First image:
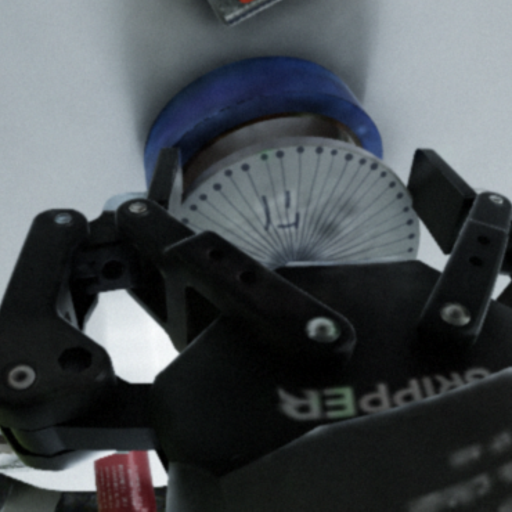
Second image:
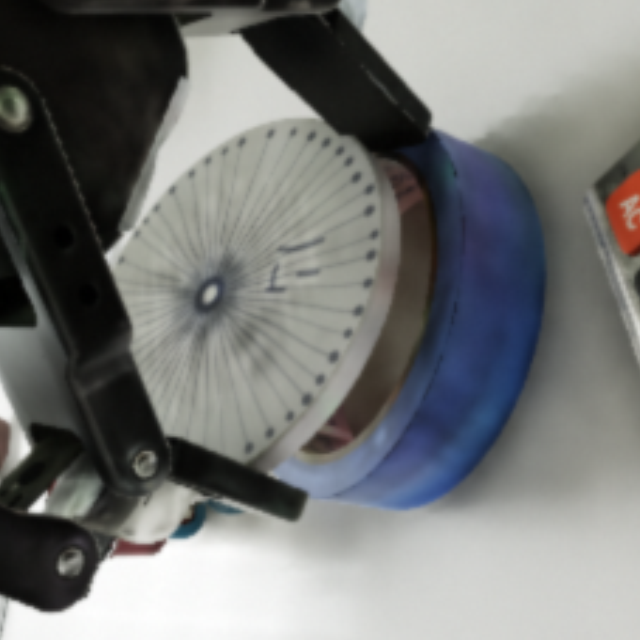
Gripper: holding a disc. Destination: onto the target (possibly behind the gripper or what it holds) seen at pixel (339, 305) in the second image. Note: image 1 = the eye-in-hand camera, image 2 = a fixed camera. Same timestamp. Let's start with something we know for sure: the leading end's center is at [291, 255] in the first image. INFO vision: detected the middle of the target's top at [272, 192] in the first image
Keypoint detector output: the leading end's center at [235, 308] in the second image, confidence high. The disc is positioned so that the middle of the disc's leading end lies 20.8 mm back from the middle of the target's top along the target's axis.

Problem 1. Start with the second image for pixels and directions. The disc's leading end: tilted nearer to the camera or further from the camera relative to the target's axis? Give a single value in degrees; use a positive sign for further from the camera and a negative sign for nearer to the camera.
15

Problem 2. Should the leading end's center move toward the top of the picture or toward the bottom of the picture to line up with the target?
Up

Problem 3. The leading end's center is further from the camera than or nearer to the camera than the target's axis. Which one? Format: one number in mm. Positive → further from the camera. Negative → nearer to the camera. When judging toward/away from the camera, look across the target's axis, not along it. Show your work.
The second image: leading end at [235, 308], target at [339, 305]
The first image: leading end at [291, 255], target at [272, 192]
Let g be the gap along the axis, d the offset away from the second image's camera, and s the offset downward in the second image
s ≈ 7.7 mm
In the second image it looks 25.0 mm out along the axis: 0.87 g + 0.48 d - 0.01 s = 25.0
In the first image it looks -1.5 mm across the axis (right is positive): -0.55 d + 0.83 s = -1.5
Solving: g = 20.9 mm, d = 14.3 mm
Answer: 14.3

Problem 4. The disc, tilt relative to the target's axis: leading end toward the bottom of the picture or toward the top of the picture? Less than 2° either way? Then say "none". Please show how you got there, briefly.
Leading end at [235, 308]
10 mm back along its center line: [207, 290]
If it were straight, that would be at [199, 298]
The difference has a component of 9.9 px toward the top of the picture
At about 4.07 px/mm, that's 9.9 / 4.07 = 2.4 mm
Its tail end leans asin(2.4 / 10) = 14° that way, so its leading end points toward the bottom of the picture
Answer: Down
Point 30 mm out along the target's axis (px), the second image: [231, 274]
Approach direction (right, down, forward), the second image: [0.83, 0.20, 0.52]
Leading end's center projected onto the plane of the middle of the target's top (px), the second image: [306, 327]
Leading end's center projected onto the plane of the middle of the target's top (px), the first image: [277, 215]

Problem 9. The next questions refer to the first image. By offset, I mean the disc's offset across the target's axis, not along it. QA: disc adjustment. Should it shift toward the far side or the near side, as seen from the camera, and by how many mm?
Near side, 16.1 mm

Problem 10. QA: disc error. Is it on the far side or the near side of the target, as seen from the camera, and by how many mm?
Far side, 16.1 mm
